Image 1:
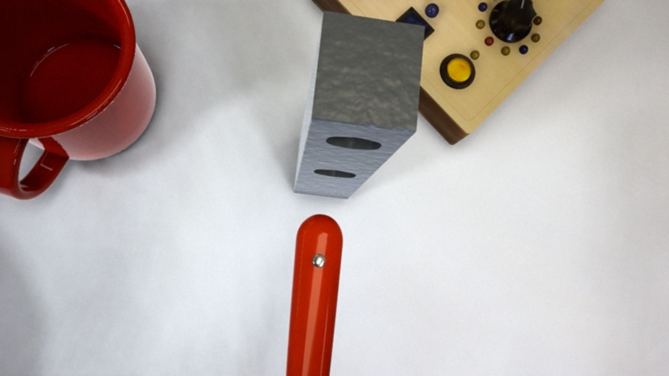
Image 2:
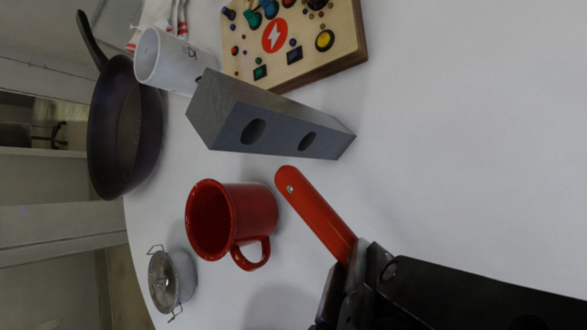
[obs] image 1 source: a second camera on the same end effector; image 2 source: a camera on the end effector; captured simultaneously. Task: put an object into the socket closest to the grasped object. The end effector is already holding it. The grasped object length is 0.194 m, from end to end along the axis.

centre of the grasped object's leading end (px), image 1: (321, 214)
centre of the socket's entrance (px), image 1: (353, 143)
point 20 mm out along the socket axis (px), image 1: (348, 197)
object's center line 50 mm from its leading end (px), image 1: (309, 352)
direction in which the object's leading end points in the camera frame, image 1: [0.08, -0.98, 0.17]
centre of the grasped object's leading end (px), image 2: (279, 169)
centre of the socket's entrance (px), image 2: (253, 132)
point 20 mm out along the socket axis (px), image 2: (270, 152)
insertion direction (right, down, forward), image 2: [-0.59, -0.66, 0.46]
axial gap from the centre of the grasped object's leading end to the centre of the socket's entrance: 26 mm
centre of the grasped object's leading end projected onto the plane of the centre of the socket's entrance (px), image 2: (257, 143)
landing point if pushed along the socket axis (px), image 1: (328, 146)
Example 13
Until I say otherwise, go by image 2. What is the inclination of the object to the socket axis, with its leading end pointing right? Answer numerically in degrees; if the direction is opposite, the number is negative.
-1.0
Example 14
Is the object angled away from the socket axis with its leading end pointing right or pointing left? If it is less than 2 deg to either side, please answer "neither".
neither
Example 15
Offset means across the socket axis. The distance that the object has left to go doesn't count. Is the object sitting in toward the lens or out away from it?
out
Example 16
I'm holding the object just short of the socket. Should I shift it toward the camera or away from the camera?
I should shift it toward the camera.
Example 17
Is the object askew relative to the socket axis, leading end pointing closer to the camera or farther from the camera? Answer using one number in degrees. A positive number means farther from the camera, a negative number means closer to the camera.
0.6
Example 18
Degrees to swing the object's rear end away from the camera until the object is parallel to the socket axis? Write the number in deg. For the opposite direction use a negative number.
0.6
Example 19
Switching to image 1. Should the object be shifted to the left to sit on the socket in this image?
No
